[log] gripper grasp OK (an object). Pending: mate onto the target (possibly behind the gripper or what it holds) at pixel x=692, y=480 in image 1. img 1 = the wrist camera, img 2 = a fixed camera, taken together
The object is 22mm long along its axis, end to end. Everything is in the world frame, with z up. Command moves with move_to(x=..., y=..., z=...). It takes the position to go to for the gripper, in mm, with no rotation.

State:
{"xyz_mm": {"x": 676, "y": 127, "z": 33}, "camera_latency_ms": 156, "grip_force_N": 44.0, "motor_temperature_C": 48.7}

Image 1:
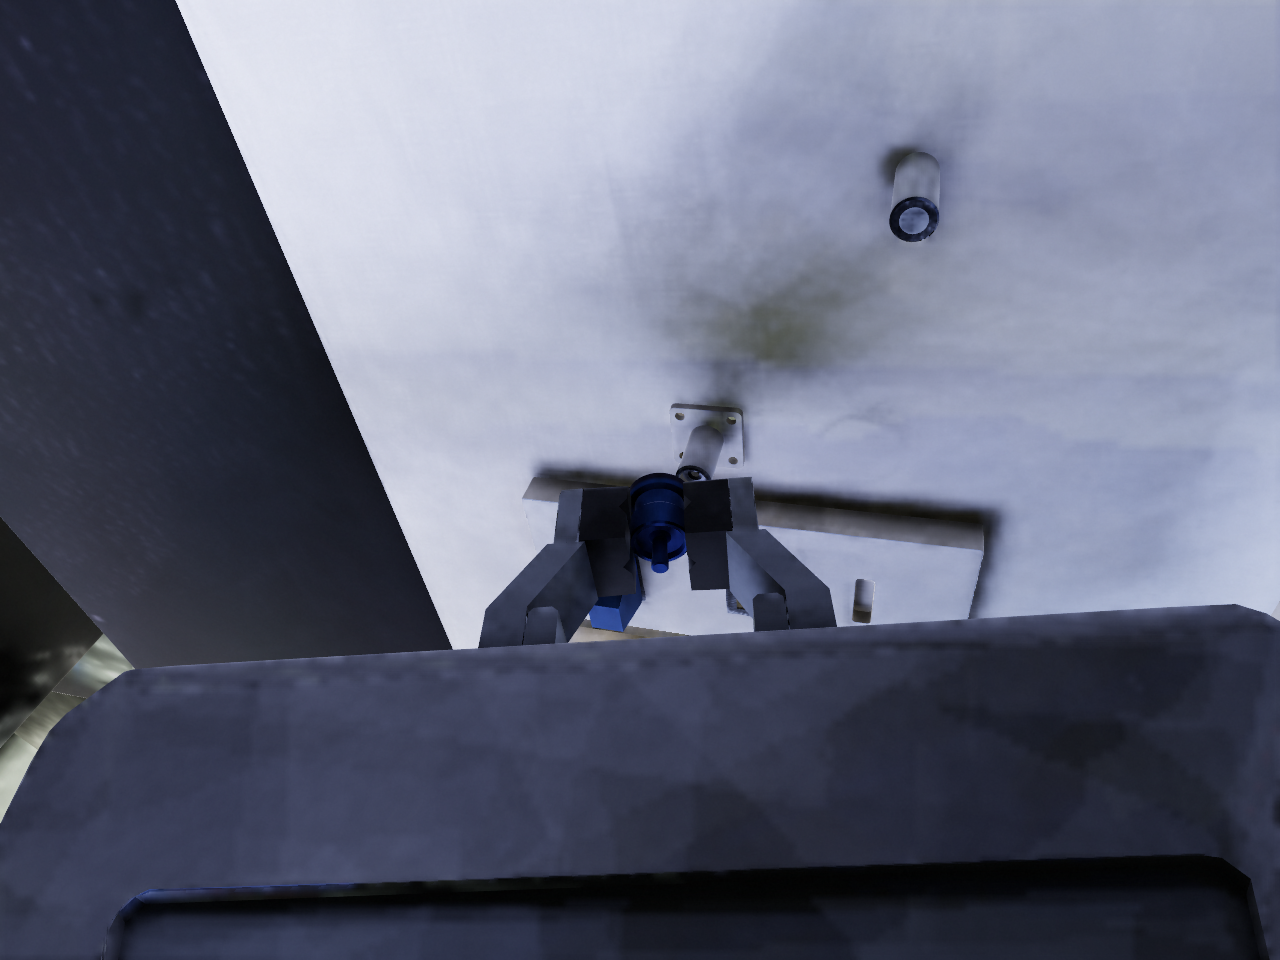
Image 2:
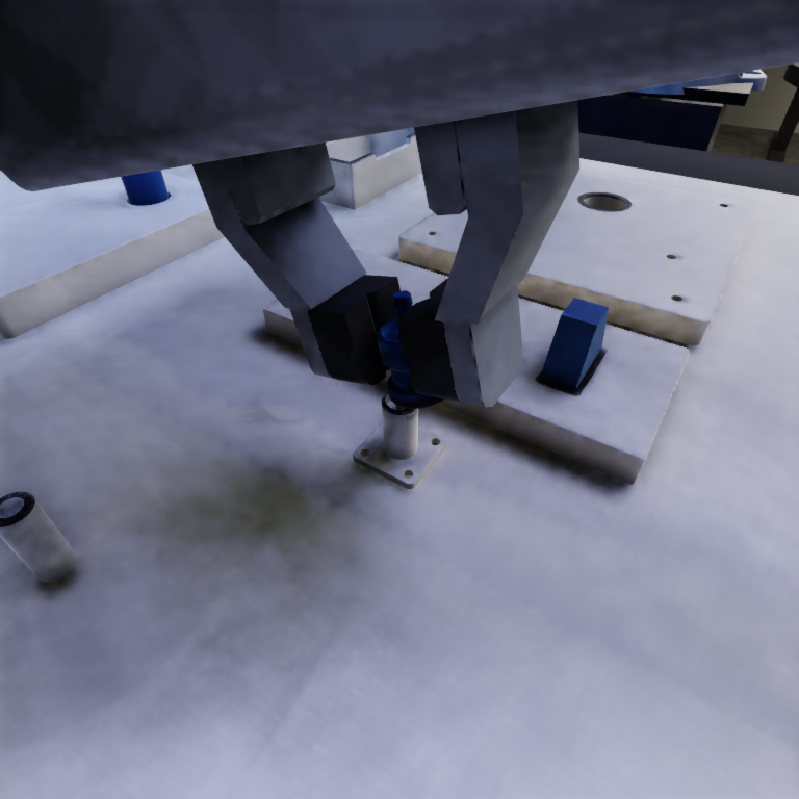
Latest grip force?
44.0 N
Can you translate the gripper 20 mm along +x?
move_to(x=696, y=127, z=33)
